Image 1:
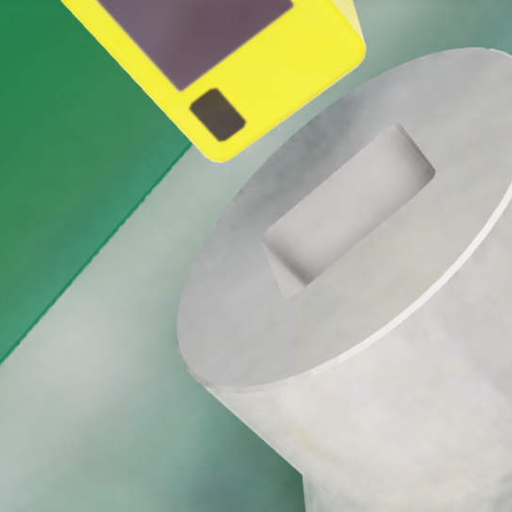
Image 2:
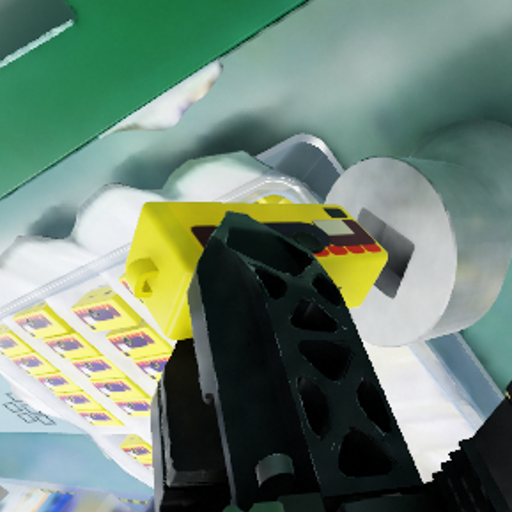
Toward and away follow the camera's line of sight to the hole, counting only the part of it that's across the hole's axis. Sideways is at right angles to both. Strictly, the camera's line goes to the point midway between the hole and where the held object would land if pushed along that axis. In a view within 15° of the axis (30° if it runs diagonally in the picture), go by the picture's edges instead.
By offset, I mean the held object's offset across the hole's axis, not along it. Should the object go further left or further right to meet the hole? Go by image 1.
left
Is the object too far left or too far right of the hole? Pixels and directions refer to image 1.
right
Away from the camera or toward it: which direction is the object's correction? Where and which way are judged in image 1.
Toward the camera.
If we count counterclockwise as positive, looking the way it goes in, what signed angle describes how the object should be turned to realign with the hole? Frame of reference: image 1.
9°
